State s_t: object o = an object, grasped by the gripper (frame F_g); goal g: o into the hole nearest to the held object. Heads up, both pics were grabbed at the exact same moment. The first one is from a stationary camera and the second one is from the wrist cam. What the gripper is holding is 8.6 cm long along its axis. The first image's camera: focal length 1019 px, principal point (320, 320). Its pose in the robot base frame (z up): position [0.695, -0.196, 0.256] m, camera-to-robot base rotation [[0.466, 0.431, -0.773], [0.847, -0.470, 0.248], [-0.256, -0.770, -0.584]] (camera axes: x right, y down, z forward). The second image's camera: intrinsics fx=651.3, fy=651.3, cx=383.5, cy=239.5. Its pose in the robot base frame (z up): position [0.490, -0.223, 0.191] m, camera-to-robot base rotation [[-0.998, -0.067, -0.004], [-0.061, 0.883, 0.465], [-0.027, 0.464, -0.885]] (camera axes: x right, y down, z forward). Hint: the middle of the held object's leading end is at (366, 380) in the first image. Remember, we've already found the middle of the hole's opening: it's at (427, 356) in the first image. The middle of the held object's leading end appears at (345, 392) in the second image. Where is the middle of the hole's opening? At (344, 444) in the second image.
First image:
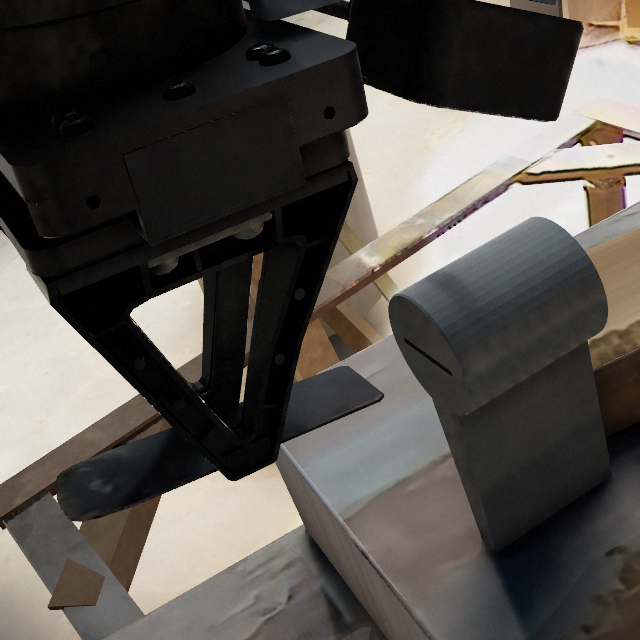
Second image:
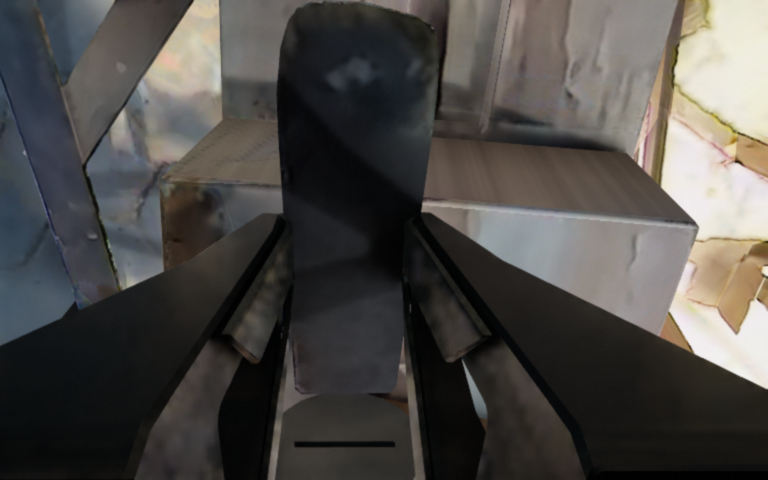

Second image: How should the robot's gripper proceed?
Swing the object's tail end 10 degrees further from the camera, pivoting on its leading end. Move the object 3.6 mm further from the camera. Then slide it straight in.
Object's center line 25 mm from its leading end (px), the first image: (283, 413)
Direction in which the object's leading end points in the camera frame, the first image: [0.88, -0.32, 0.34]
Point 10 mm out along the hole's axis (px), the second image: (345, 412)
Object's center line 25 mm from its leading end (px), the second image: (348, 311)
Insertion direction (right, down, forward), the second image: [-0.05, 0.88, 0.46]
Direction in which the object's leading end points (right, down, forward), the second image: [-0.06, 0.79, 0.62]
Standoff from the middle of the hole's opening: 19.3 mm
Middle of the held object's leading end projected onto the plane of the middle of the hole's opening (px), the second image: (343, 455)
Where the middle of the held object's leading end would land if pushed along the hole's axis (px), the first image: (424, 346)
